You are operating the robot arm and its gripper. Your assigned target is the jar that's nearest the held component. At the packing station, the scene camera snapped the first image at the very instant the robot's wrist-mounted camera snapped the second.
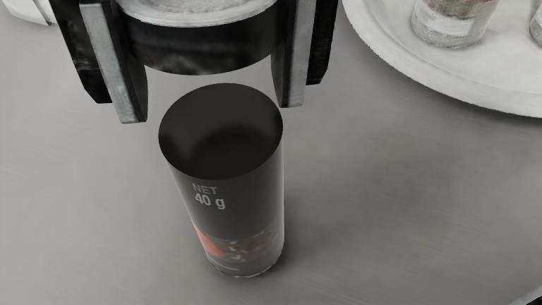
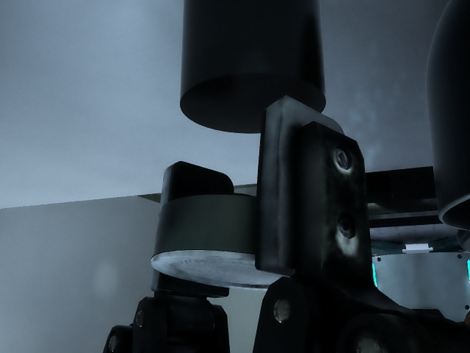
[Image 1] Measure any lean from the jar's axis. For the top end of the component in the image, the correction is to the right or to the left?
left
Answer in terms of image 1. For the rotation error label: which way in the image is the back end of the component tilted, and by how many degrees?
Right, 4°
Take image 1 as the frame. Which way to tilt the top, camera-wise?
Toward the camera.
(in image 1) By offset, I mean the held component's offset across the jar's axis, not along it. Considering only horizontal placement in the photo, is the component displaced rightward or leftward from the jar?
It's displaced rightward.
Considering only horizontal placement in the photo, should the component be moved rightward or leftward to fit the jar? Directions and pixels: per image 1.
It should be moved leftward.
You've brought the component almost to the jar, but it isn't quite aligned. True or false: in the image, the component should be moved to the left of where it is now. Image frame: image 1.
True
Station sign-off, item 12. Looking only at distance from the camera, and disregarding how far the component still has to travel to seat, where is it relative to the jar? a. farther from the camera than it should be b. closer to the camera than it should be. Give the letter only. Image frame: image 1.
a
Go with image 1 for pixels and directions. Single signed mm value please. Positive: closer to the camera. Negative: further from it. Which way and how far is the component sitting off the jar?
-5.0
